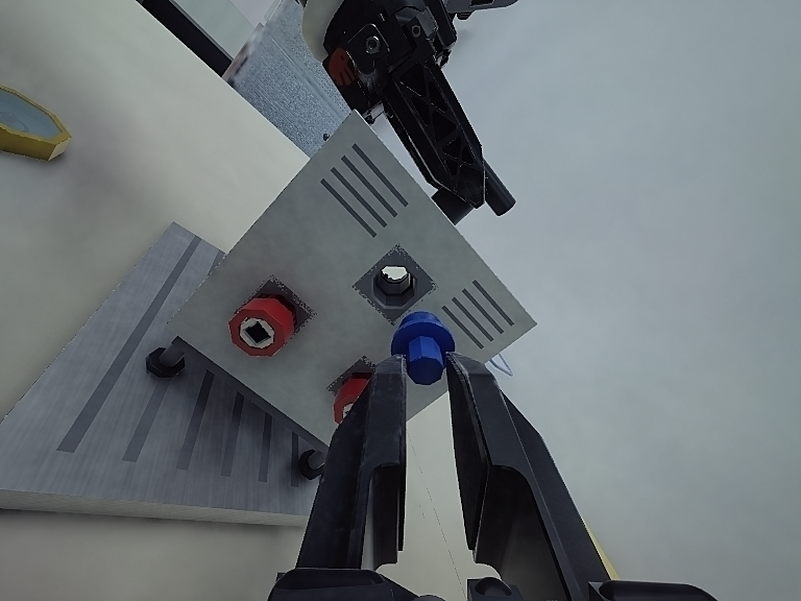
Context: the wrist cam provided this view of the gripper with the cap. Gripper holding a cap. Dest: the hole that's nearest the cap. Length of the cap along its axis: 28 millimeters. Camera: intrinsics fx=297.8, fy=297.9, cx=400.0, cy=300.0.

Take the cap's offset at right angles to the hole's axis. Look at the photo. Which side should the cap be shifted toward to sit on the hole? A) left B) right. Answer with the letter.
A

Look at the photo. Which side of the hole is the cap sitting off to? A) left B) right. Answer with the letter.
B

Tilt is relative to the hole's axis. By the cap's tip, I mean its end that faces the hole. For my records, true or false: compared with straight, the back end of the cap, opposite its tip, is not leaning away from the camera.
False

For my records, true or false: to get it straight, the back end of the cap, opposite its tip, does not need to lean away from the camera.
True

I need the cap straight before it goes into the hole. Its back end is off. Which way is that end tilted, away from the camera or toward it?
Away from the camera.

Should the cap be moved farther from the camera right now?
No

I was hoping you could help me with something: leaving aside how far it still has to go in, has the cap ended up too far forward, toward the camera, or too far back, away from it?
back

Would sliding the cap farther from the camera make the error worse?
Yes
